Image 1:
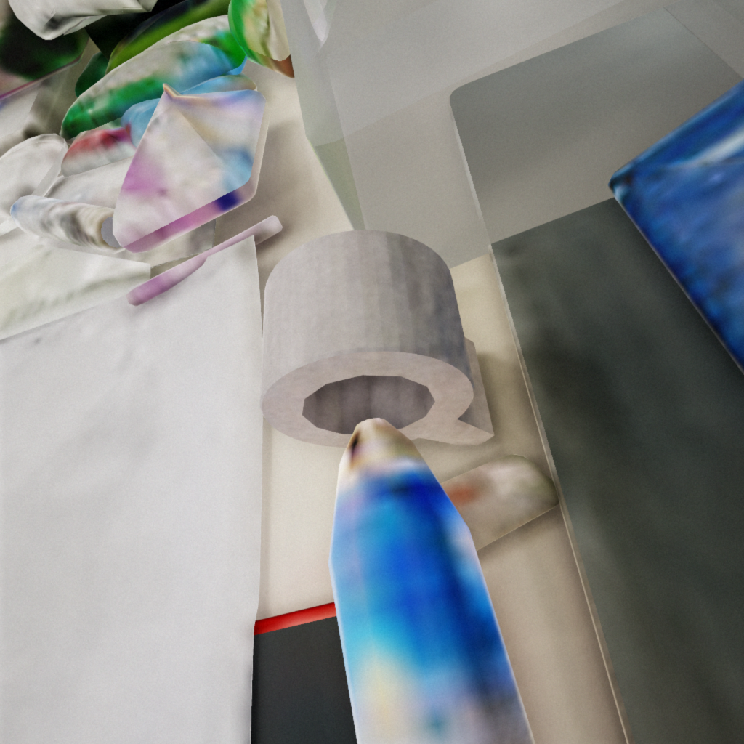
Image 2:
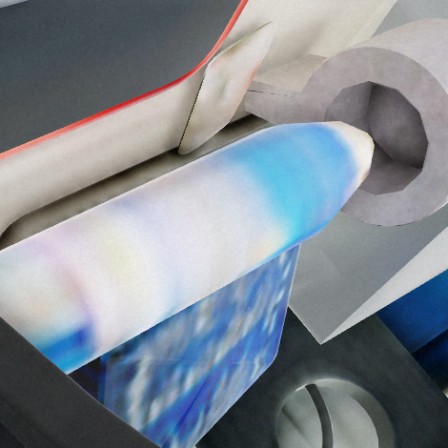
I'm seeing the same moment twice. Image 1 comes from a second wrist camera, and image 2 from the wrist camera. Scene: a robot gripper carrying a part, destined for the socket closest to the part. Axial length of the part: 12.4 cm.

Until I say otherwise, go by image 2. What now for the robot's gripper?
Tilt the part's tail end 8 degrees closer to the camera, pivoting on its leading end. Then slide it straight in.
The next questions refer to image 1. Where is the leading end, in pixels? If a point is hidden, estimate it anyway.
x=370, y=425
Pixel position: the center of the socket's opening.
x=368, y=408
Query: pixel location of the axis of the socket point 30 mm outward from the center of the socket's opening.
x=381, y=575
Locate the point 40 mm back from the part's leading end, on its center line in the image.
x=427, y=667
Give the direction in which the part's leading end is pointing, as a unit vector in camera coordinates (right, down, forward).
[-0.21, -0.85, 0.49]
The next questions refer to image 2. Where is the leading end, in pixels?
x=362, y=144
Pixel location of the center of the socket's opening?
x=372, y=139
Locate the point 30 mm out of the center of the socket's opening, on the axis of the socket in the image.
x=290, y=183
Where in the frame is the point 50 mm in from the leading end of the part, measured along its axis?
x=190, y=232
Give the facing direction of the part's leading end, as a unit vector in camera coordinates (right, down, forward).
[0.80, -0.40, 0.44]
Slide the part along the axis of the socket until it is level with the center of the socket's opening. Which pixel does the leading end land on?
x=371, y=139
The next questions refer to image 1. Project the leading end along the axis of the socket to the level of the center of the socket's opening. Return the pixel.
x=369, y=408
